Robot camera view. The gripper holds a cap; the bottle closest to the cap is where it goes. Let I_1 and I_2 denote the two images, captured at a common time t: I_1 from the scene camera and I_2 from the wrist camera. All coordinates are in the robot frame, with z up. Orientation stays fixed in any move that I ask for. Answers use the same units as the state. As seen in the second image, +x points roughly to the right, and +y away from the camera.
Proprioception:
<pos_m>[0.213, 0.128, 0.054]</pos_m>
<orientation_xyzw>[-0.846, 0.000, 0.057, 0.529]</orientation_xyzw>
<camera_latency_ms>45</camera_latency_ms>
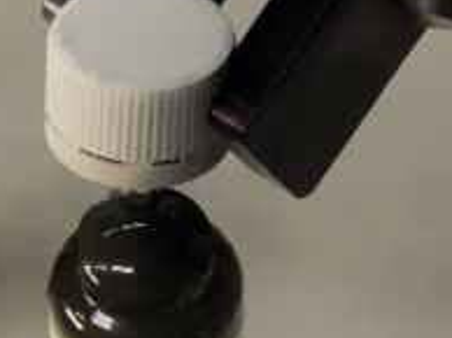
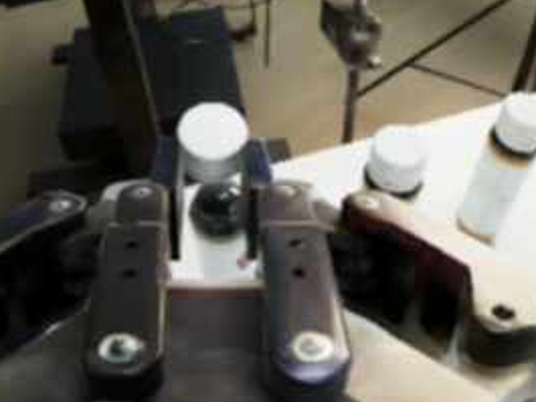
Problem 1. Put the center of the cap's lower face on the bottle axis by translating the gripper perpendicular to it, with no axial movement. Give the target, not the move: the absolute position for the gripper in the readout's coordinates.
[0.213, 0.128, 0.054]
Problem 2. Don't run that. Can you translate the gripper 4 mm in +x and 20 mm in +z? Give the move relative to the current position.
[0.004, 0.000, 0.020]
